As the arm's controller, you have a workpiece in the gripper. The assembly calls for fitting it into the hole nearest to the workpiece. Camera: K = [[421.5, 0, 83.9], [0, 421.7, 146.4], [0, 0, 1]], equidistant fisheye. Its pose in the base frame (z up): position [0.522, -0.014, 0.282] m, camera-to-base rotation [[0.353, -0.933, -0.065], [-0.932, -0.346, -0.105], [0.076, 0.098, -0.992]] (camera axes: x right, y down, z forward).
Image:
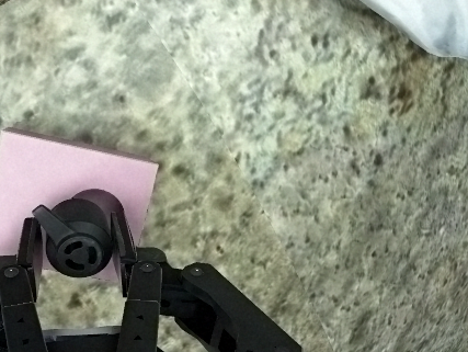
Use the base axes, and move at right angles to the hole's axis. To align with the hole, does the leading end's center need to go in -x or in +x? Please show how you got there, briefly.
Move right ≈ 9.7 mm, along [0.59, -0.81, 0.00]
Move away from the camera ≈ 0.3 mm, along [-0.81, -0.59, 0.00]
x: 9.7 × 0.59 + 0.3 × -0.81 = 5.5 mm
Final answer: +x
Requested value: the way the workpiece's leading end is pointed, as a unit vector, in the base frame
[0.14, 0.06, -0.99]
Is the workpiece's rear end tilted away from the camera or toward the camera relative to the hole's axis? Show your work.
If it were straight, the workpiece would be seen about 17° from end-on
It's seen about 25° from end-on
Its rear end leans 25 - 17 = 8° away from the camera, so its leading end points toward the camera
Final answer: Away
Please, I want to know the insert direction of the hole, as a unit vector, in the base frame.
[0.00, 0.00, -1.00]
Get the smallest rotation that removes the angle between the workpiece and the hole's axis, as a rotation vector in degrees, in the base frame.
[-3, 8, 0]
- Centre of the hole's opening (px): (94, 218)
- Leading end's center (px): (76, 225)
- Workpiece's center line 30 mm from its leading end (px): (81, 254)
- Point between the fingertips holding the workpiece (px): (76, 232)
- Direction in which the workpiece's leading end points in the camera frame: [-0.08, -0.25, 0.97]
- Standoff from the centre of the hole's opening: 5.7 mm
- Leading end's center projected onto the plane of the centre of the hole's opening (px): (76, 222)
